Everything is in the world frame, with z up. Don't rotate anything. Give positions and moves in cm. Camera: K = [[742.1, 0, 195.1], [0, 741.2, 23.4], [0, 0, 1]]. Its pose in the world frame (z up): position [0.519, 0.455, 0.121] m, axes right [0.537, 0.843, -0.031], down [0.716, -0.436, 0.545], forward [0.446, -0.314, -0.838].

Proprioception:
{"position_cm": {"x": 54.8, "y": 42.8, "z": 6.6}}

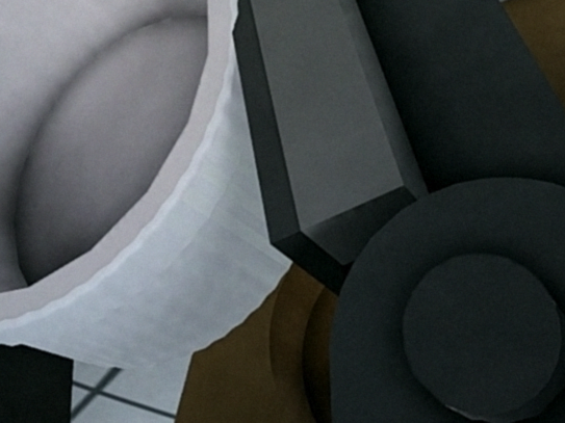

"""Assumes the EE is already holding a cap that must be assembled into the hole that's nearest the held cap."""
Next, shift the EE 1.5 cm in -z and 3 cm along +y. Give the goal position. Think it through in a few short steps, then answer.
Now at {"x": 54.8, "y": 42.8, "z": 6.6}
Move by {"x": 0.0, "y": 3.0, "z": -1.5}
x: 54.8 + 0.0 = 54.8
y: 42.8 + 3.0 = 45.8
z: 6.6 - 1.5 = 5.1
Final answer: {"x": 54.8, "y": 45.8, "z": 5.1}
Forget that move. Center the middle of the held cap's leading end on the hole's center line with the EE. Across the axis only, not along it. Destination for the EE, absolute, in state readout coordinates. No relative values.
{"x": 54.8, "y": 43.0, "z": 6.4}
